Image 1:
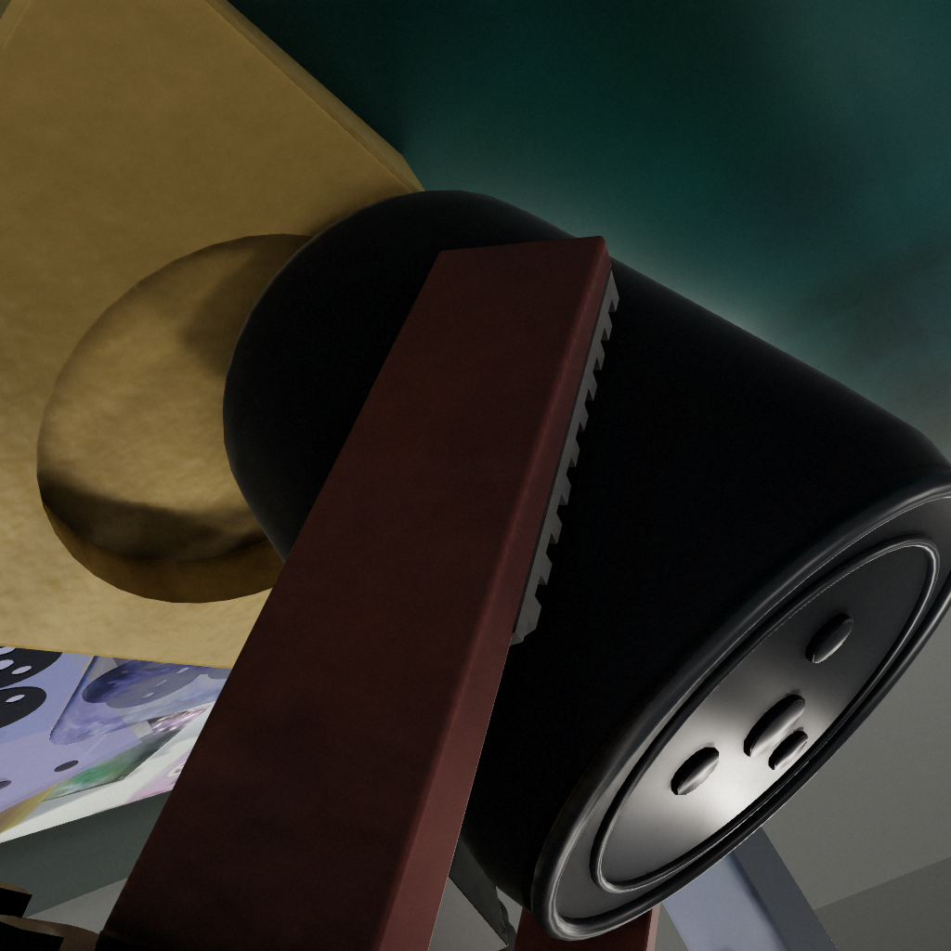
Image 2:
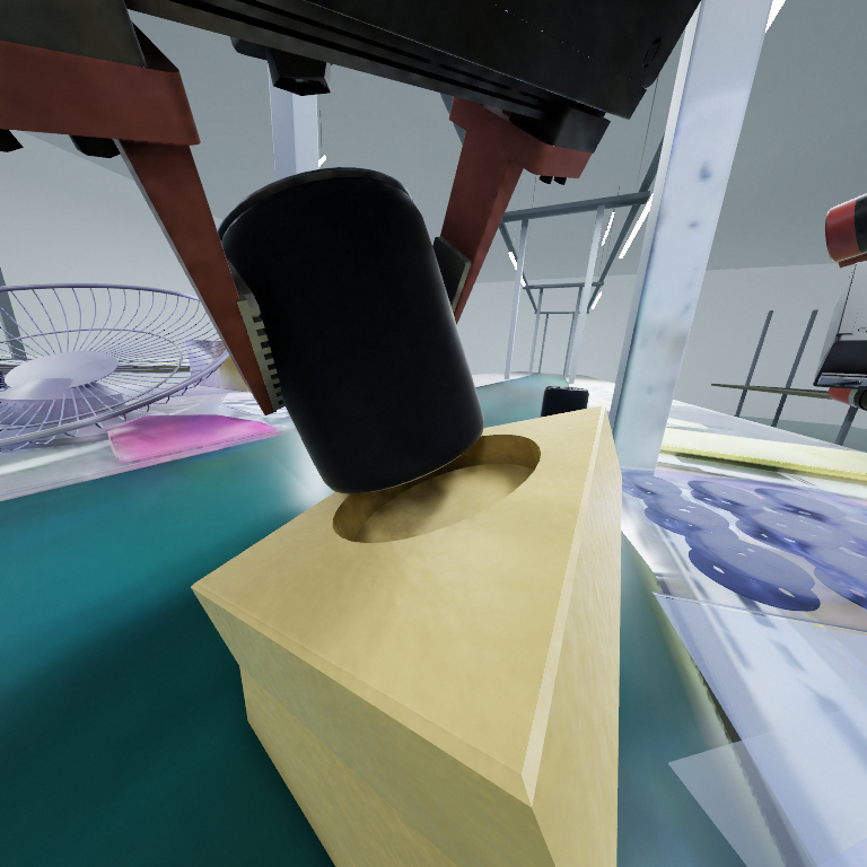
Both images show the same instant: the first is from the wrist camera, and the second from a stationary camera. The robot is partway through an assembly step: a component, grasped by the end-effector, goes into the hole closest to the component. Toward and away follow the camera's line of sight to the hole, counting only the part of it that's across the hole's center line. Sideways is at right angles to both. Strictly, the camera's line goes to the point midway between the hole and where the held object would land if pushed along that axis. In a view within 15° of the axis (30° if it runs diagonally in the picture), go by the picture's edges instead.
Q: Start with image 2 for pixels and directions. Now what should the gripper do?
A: Swing the component's back end 4° away from the camera, pivoting on its leading end. Shift the component 6.2 mm right and 25.4 mm towards the camera. Then guide it straight in.
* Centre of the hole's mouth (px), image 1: (267, 438)
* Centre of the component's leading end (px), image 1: (405, 378)
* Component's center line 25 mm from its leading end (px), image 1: (482, 450)
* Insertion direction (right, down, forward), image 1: [-0.60, -0.52, 0.61]
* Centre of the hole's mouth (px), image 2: (433, 474)
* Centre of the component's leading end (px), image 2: (407, 452)
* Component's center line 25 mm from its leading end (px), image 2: (386, 397)
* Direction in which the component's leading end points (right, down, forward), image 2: [0.33, 0.91, 0.26]
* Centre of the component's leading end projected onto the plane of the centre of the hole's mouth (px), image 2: (411, 462)
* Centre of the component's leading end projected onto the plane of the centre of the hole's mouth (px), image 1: (391, 367)
